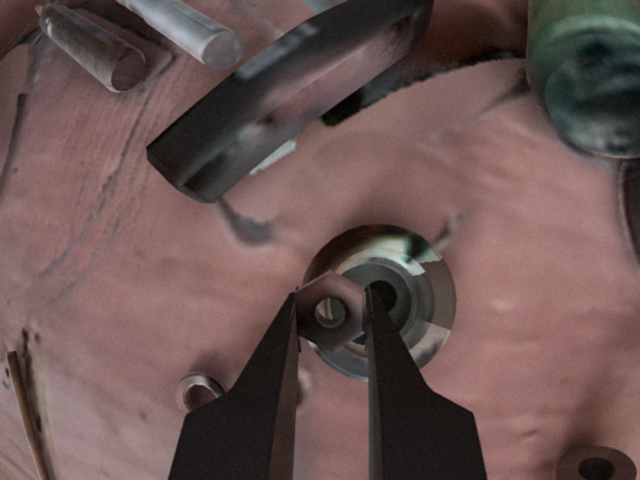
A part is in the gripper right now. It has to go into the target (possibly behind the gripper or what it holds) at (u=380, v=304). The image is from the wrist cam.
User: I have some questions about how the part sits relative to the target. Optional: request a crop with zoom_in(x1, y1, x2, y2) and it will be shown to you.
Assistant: zoom_in(140, 100, 520, 480)
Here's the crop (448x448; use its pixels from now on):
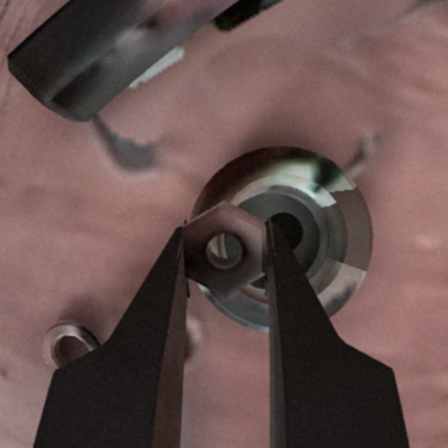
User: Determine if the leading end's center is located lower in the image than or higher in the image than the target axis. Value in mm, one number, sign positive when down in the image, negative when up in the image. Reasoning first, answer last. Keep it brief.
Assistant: Leading end at [225, 242], target at [284, 240]
Gap along the axis ≈ 2.6 mm
Pushed straight in, it lands at [226, 241]
Its miss has a component of 0.3 px down in the image
Scale that way ≈ 5.13 px/mm
Offset = 0.3 / 5.13 = 0.1 mm
Answer: 0.1
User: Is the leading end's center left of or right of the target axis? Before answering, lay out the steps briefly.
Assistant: Leading end at [225, 242], target at [284, 240]
Gap along the axis ≈ 2.6 mm
Pushed straight in, it lands at [226, 241]
Its miss has a component of 58.0 px left
Scale that way ≈ 5.15 px/mm
Offset = 58.0 / 5.15 = 11.3 mm
Answer: Left
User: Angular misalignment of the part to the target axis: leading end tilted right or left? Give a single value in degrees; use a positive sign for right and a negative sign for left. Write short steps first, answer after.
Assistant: Leading end at [225, 242]
10 mm back along its center line: [224, 252]
If it were straight, that would be at [223, 245]
The difference has a component of 0.4 px right
At about 6.17 px/mm, that's 0.4 / 6.17 = 0.1 mm
Its back end leans asin(0.1 / 10) = 1° that way, so its leading end points left
Answer: -1
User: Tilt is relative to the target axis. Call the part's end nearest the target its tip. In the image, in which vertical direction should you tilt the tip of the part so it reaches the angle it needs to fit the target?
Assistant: Down
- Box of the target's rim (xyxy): [219, 176, 346, 304]
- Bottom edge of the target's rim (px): [283, 304]
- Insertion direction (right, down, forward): [0.07, 0.15, 0.99]
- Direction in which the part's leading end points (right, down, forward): [0.06, 0.03, 1.00]
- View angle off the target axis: 7°
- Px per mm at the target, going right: 5.1
